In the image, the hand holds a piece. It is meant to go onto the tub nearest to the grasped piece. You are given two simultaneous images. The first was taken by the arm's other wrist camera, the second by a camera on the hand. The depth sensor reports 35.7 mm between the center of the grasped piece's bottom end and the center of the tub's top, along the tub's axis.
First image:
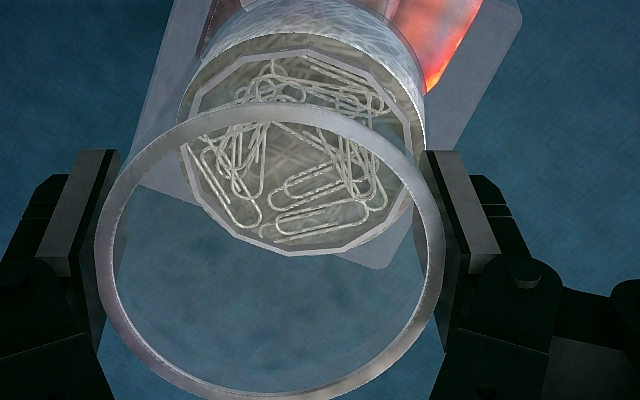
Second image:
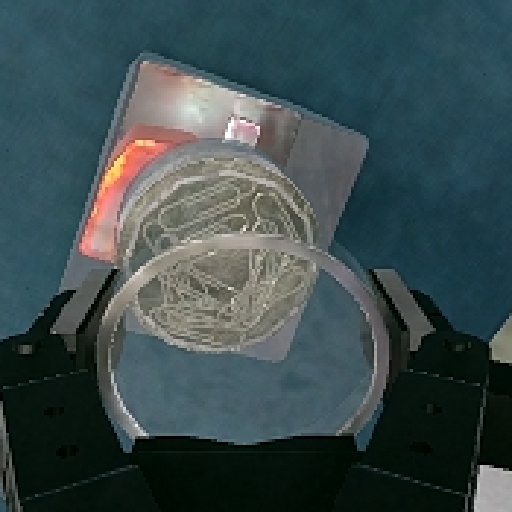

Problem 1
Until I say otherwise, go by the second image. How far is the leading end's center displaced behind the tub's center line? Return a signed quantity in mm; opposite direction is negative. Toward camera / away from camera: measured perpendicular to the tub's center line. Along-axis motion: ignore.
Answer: 2.8
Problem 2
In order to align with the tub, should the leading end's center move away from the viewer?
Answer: no
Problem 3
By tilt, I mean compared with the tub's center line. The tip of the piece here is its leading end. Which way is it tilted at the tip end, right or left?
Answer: right
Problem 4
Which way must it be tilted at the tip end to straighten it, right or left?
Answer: left
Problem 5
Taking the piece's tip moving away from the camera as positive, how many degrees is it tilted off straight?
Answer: -4°
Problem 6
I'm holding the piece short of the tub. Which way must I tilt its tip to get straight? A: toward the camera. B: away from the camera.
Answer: B
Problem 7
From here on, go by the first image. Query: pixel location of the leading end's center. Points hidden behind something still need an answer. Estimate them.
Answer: (272, 239)
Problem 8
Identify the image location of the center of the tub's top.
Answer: (296, 161)
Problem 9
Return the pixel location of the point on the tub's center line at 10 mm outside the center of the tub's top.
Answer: (291, 183)
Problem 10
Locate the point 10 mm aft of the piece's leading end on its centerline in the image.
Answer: (272, 266)
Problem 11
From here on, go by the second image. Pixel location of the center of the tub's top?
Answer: (223, 264)
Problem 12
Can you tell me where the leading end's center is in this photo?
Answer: (244, 334)
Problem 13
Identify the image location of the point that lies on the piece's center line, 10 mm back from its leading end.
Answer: (244, 362)
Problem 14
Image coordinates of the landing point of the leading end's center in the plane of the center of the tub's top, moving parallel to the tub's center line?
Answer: (224, 273)
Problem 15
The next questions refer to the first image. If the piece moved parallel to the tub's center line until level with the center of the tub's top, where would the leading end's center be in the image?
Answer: (295, 150)
